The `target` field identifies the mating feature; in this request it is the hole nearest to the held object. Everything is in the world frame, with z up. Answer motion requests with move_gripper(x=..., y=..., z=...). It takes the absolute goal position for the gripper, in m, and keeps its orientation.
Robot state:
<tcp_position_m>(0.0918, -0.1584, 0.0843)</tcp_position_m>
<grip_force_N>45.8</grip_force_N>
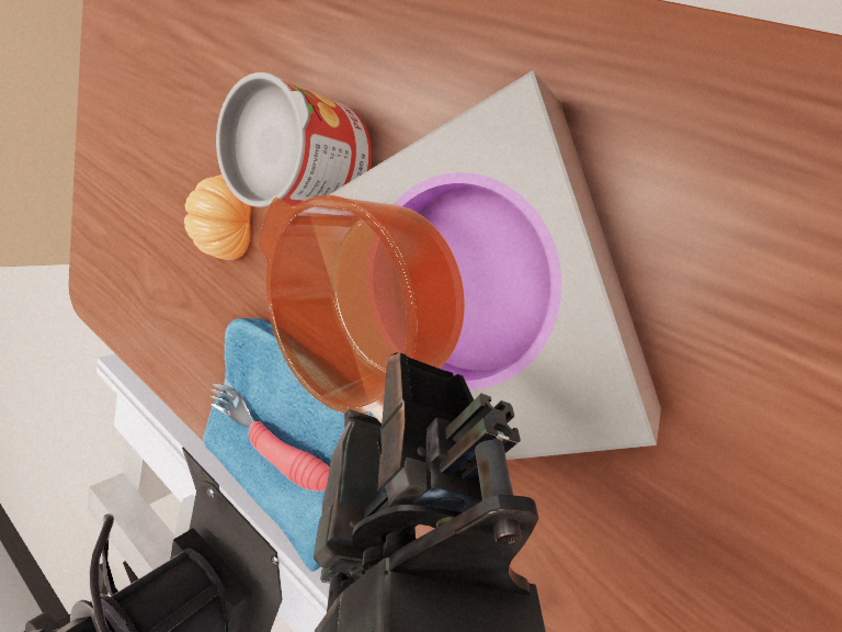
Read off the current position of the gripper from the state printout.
(0.0918, -0.1584, 0.0843)
